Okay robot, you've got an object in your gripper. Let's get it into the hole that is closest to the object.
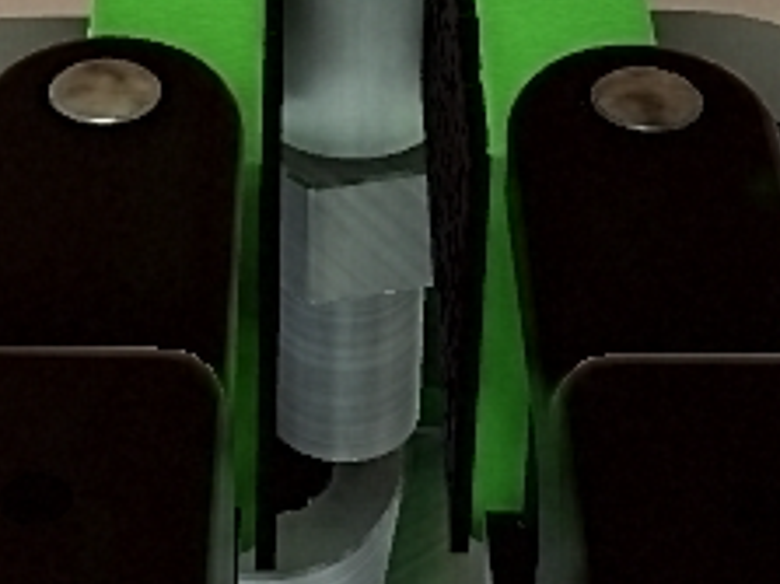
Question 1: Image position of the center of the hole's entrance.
(258, 444)
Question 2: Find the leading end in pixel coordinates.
(342, 413)
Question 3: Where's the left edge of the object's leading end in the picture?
(267, 408)
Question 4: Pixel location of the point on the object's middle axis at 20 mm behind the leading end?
(348, 166)
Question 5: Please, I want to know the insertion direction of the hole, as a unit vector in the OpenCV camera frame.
[-0.09, 0.72, 0.69]
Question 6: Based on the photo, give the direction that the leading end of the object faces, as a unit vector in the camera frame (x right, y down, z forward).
[-0.02, 0.88, 0.48]
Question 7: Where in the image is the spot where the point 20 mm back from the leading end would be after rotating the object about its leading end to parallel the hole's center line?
(372, 226)
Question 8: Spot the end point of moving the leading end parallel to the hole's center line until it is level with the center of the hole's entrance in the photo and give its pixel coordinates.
(336, 451)
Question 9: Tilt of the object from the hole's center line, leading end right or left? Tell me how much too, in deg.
5° right
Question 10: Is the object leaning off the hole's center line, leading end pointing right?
Yes
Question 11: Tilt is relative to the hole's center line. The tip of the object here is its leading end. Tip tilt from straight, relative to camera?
14° toward the camera.
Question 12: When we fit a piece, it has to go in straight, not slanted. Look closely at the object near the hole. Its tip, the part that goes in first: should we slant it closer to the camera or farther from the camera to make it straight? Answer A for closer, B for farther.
B
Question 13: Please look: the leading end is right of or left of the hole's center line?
Right
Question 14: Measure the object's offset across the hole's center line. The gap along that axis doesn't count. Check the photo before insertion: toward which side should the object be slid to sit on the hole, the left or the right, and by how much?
The left, 5 mm
